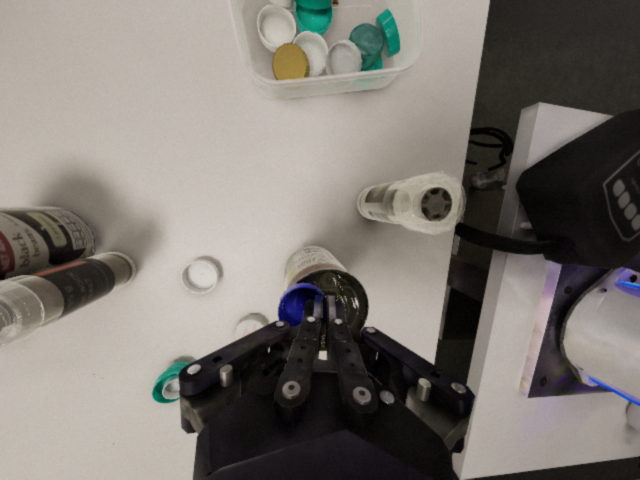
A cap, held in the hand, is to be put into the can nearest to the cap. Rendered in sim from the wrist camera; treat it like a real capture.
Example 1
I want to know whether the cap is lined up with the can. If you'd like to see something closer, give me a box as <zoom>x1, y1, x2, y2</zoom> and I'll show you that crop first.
<zoom>160, 170, 420, 430</zoom>
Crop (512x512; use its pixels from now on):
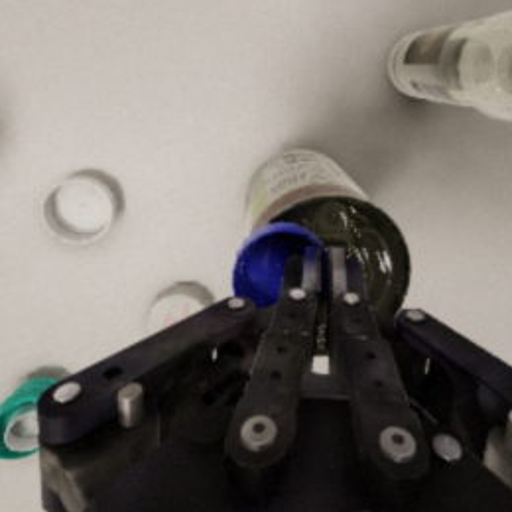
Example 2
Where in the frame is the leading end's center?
[280, 265]
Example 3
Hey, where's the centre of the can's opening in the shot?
[328, 278]
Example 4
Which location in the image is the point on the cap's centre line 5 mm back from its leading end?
[281, 270]
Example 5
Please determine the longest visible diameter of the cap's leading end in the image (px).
94 px
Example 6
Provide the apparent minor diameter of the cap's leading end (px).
85 px
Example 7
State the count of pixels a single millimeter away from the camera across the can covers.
2.1
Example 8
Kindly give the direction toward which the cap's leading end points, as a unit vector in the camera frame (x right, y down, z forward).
[-0.16, -0.16, 0.97]
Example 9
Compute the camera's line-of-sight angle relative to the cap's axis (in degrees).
26°
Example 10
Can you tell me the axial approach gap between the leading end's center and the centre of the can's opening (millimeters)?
2 mm
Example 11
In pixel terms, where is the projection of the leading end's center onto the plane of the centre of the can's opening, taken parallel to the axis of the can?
[280, 263]
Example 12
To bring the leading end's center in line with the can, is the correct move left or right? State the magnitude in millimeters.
right, 18 mm
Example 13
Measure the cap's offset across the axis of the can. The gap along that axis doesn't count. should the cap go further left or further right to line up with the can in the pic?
further right
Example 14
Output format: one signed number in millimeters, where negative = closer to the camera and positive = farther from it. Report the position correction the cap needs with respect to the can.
14
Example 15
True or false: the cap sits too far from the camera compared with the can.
False
